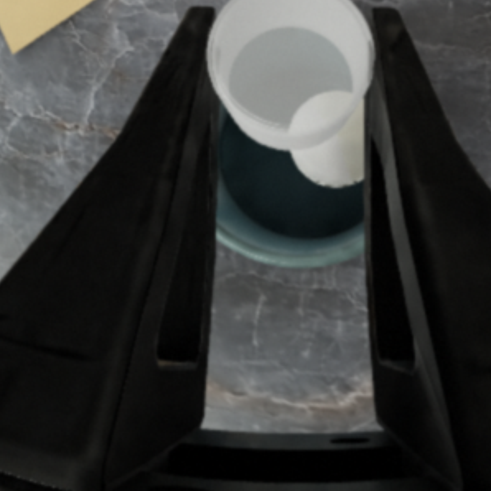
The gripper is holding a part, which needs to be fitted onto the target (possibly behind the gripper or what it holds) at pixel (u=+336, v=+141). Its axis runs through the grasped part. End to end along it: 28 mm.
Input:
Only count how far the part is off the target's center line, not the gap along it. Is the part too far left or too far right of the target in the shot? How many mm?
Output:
Left, 9.0 mm
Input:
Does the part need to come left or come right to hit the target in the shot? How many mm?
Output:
Right, 9.0 mm
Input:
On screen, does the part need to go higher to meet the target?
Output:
No
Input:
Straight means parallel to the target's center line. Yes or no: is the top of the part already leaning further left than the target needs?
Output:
no
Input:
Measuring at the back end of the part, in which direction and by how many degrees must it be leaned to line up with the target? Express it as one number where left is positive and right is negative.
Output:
+3.7°
